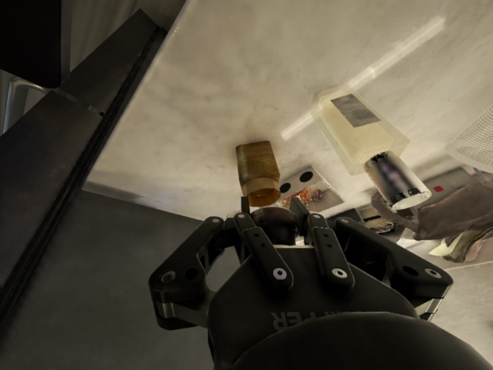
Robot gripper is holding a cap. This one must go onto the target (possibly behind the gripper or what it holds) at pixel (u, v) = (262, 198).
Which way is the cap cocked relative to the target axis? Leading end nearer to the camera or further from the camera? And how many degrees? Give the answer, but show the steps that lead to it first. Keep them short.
If it were straight, the cap would be seen about 68° from end-on
It's seen about 56° from end-on
Its tail end leans 68 - 56 = 12° nearer to the camera, so its leading end points further from the camera
=> Further, 12 degrees
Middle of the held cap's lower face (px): (271, 220)
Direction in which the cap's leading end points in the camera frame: [0.04, -0.69, 0.72]
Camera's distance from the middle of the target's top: 17.4 cm
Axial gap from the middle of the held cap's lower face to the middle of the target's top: 27.1 mm
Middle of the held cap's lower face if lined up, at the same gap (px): (268, 222)
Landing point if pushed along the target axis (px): (265, 195)
